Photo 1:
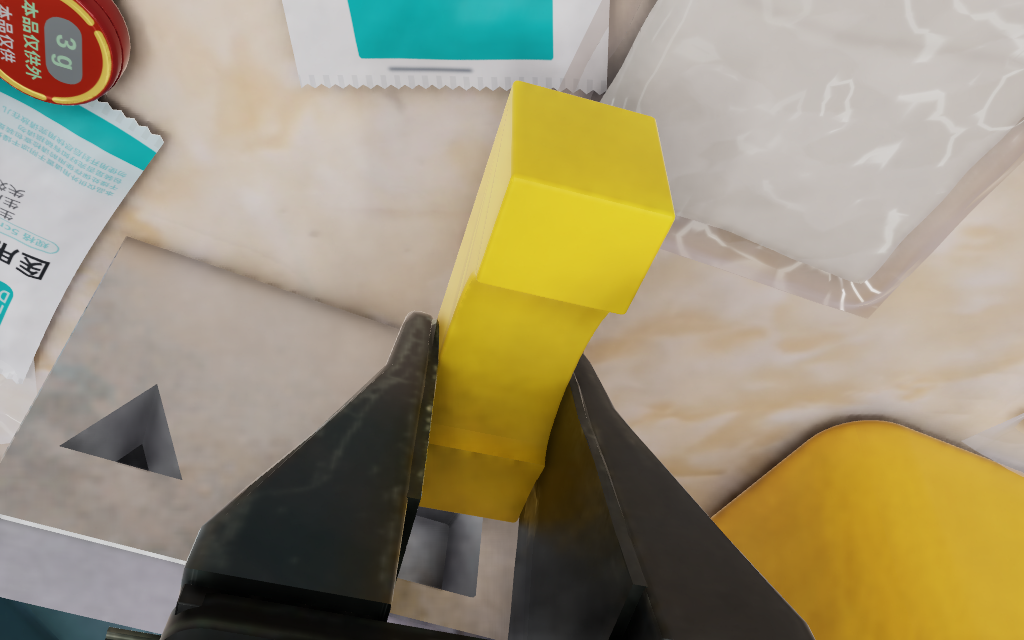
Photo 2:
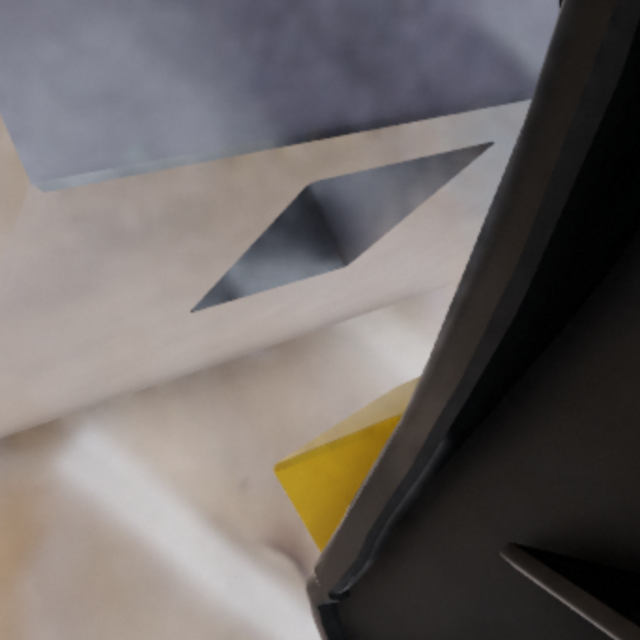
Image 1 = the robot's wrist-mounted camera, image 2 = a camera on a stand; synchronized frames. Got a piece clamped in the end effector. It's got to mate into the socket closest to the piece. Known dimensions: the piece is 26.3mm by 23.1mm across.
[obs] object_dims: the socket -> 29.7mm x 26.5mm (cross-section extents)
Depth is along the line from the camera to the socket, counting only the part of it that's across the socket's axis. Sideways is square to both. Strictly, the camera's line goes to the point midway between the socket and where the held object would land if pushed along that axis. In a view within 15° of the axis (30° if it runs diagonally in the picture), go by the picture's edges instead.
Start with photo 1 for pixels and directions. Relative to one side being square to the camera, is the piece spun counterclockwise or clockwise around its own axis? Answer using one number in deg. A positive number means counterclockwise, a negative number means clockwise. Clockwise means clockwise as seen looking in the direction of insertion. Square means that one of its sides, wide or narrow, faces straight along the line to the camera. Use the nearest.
15
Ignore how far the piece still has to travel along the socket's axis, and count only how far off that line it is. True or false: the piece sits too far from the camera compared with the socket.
True
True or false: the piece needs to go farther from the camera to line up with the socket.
False
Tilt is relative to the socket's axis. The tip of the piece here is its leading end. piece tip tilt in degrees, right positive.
8
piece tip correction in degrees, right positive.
-8
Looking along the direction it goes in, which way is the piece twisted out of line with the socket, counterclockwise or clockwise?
It's twisted 2° counterclockwise out of line.
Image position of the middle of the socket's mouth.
[424, 518]
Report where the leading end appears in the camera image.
[461, 459]
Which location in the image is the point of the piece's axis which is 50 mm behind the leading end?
[536, 277]
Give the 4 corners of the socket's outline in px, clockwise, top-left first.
[376, 443], [486, 477], [475, 598], [351, 565]
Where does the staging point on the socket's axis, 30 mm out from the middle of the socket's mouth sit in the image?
[478, 443]
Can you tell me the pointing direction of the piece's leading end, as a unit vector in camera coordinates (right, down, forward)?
[-0.28, 0.69, 0.66]
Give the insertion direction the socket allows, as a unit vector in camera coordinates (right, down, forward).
[-0.41, 0.62, 0.67]
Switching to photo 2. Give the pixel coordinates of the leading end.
[395, 398]
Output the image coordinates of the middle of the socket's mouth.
[332, 233]
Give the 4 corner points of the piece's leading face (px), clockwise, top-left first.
[268, 467], [393, 387], [541, 320], [397, 415]
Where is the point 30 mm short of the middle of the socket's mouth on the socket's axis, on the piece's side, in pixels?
[449, 471]
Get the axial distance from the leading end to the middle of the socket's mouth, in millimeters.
20.2 mm
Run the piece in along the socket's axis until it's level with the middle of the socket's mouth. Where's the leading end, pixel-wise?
[319, 244]
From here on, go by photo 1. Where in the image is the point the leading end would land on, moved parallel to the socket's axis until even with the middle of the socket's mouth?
[426, 508]
